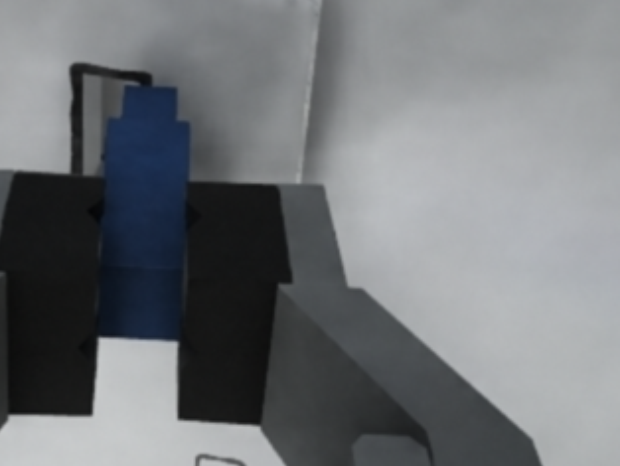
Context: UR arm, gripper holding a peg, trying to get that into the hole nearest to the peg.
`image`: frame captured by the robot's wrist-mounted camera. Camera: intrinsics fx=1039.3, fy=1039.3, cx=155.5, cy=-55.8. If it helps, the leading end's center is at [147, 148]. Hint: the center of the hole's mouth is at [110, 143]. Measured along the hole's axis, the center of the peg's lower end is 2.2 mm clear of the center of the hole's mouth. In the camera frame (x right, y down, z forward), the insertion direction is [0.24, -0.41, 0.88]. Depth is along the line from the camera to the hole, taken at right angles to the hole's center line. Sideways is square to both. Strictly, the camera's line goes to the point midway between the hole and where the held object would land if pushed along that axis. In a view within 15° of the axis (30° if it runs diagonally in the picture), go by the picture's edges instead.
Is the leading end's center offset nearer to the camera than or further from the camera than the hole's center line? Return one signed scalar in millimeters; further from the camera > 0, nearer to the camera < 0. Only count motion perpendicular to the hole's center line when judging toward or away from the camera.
-3.4

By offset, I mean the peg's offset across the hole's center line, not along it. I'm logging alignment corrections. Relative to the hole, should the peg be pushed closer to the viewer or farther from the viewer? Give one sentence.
It should be pushed farther from the viewer.
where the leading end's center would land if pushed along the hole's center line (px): [152, 138]

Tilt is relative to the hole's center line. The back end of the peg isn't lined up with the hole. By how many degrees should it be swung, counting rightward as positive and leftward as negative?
-12°

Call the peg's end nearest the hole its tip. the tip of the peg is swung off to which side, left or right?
left
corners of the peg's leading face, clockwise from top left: [124, 84], [177, 86], [169, 209], [119, 206]
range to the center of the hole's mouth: 13.2 cm
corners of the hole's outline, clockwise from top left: [82, 73], [142, 83], [137, 210], [80, 199]
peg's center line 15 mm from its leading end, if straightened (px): [114, 229]
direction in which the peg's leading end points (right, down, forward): [0.02, -0.43, 0.90]
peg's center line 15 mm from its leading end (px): [143, 232]
